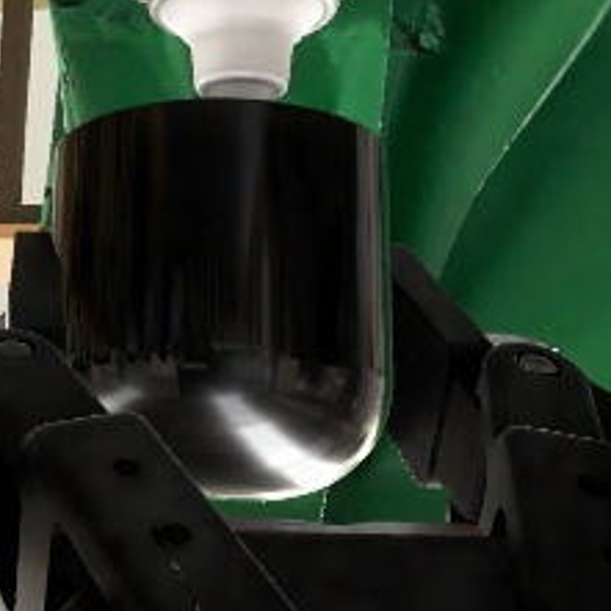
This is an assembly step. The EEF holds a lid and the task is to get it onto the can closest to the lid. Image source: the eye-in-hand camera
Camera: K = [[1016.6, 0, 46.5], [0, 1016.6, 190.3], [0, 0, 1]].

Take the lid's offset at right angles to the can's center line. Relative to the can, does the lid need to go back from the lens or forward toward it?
Back from the lens, 3.6 mm.
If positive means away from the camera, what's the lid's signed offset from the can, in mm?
-3.6 mm
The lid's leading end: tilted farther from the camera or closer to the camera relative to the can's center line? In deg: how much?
farther, 5°
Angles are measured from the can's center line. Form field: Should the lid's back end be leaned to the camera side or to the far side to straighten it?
The back end should be leaned 5° to the far side.
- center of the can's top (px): [240, 92]
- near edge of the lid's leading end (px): [215, 96]
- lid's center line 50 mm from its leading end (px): [213, 476]
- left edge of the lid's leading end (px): [56, 161]
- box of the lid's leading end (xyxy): [54, 97, 387, 210]
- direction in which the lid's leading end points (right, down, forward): [0.06, -0.95, 0.31]
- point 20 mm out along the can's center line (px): [239, 207]
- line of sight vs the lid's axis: 70°
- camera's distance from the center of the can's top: 17.7 cm
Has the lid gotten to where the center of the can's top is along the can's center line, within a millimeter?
no
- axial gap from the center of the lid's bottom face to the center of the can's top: 13.2 mm
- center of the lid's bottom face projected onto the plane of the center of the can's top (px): [218, 85]
